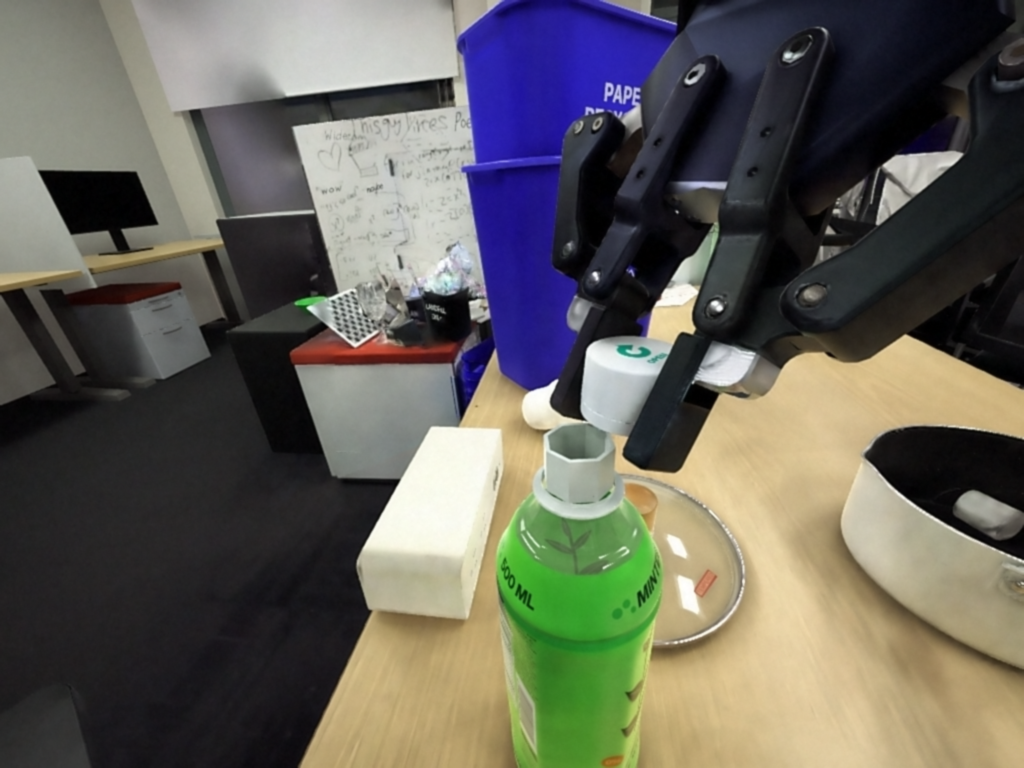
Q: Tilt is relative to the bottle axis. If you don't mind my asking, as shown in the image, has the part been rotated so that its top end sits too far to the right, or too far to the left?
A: Its top end sits 3° too far to the right.
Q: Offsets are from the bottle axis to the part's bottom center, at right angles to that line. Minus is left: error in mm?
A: 15.4 mm
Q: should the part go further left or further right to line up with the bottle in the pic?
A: further left
